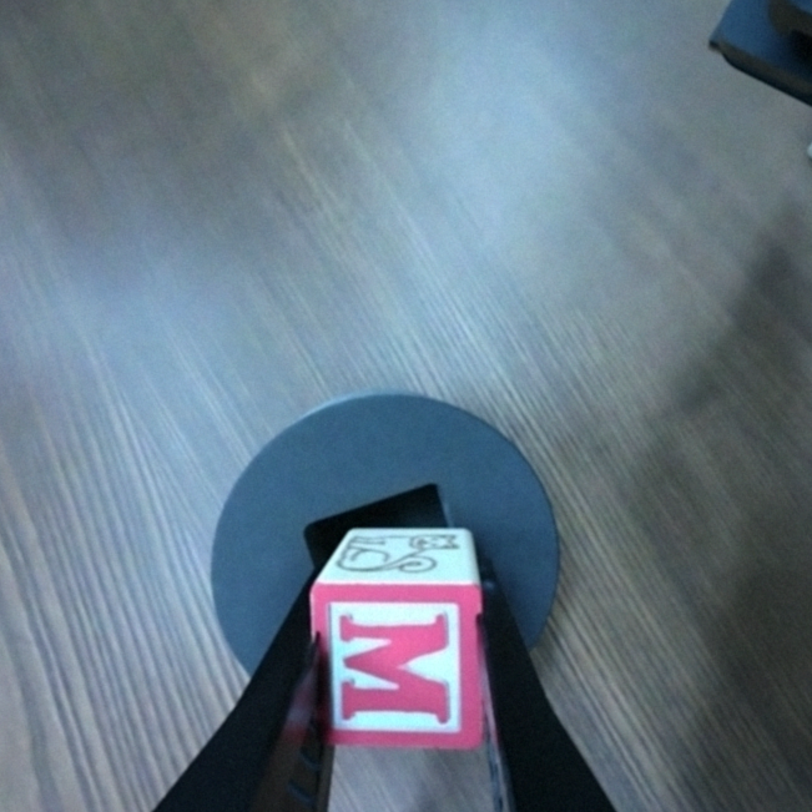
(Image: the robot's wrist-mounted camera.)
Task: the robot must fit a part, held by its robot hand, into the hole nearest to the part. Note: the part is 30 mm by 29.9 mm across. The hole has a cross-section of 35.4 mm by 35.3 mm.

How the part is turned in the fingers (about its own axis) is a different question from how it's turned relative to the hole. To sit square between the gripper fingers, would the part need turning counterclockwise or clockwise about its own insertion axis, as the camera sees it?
Counterclockwise
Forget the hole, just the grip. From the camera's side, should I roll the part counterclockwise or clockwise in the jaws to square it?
counterclockwise
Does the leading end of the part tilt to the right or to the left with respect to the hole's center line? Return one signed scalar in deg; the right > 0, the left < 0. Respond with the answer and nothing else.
9.6
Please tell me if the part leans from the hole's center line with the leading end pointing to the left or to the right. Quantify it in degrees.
9.6° right
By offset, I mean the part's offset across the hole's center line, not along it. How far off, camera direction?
4 mm too far from the camera.
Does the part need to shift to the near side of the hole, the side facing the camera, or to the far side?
near
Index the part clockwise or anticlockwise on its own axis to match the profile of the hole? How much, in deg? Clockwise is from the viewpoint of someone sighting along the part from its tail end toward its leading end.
15.8° anticlockwise
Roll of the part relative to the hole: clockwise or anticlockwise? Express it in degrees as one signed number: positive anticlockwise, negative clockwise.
-15.8
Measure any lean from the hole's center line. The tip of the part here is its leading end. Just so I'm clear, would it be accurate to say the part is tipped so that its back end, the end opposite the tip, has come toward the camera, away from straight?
Yes
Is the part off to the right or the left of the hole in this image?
The right
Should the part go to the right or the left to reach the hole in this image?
The left
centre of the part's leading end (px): (410, 590)
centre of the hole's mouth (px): (392, 569)
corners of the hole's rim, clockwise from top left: (300, 526), (439, 480), (479, 610), (345, 658)
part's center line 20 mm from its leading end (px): (402, 634)
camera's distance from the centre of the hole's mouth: 12.4 cm
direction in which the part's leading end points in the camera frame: [0.06, -0.05, 1.00]
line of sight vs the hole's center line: 23.5°
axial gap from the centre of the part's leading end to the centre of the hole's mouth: 5 mm
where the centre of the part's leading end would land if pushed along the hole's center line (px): (408, 581)
